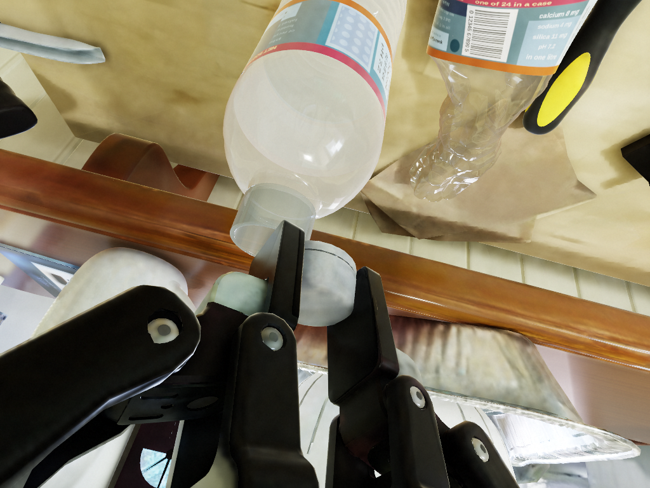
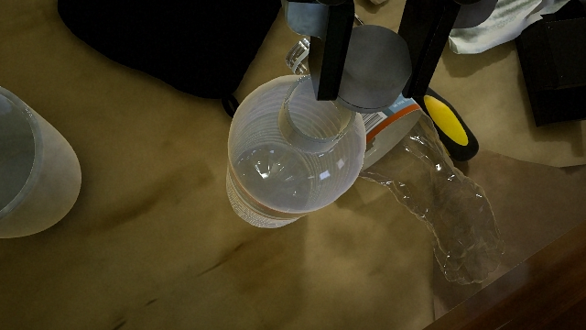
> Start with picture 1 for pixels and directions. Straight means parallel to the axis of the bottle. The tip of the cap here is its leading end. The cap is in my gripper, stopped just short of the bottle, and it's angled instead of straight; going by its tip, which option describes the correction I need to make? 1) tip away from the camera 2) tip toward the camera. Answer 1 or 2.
2
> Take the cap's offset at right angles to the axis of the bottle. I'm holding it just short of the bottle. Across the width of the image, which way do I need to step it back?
To the left.
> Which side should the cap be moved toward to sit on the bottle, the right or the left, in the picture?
left
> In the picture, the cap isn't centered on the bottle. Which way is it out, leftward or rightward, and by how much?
Rightward, 17 mm
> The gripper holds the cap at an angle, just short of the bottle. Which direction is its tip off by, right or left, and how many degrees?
Left, 2 degrees
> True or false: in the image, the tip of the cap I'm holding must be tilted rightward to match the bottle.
True
